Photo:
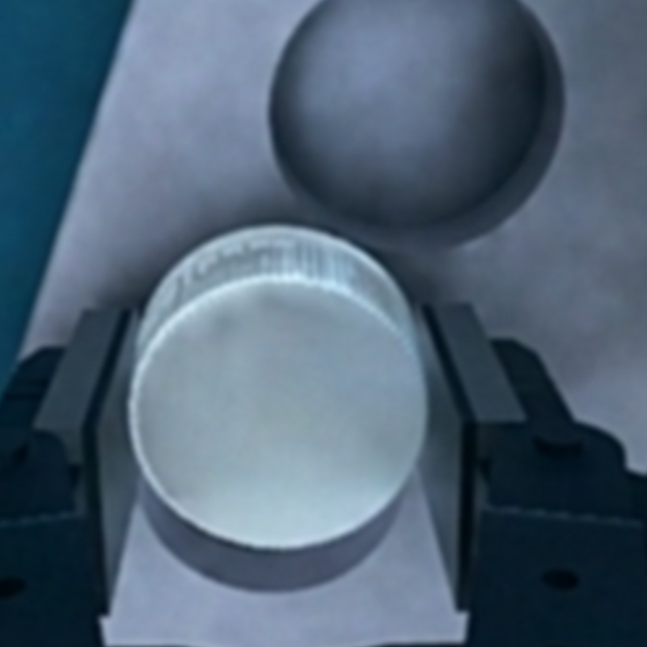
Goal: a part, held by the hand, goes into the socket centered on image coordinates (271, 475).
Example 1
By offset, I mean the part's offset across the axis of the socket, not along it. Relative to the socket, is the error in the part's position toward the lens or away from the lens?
Toward the lens
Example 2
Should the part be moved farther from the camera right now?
Yes
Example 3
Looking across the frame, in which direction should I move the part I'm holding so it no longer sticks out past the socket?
To the left.
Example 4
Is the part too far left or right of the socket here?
right
